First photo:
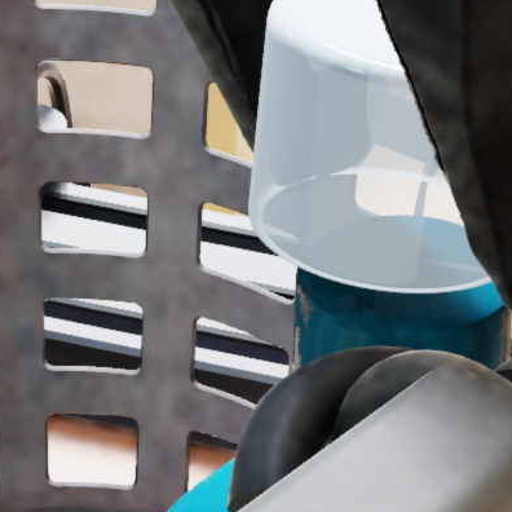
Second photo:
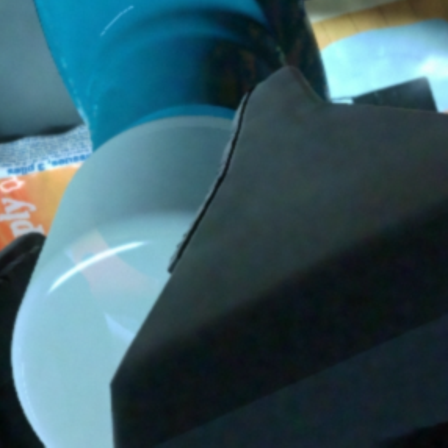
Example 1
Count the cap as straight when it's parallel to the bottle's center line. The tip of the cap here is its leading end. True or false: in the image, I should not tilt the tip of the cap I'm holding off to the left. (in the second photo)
False

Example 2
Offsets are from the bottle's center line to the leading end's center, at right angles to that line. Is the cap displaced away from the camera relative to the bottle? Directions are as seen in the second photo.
Yes

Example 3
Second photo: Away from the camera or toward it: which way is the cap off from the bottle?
away

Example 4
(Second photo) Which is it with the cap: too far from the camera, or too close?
Too far from the camera, 2 mm.

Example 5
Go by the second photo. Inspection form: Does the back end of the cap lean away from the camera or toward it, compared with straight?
The back end leans 6° toward the camera.

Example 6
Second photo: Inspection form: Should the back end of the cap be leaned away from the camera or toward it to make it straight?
The back end should be leaned 6° away from the camera.
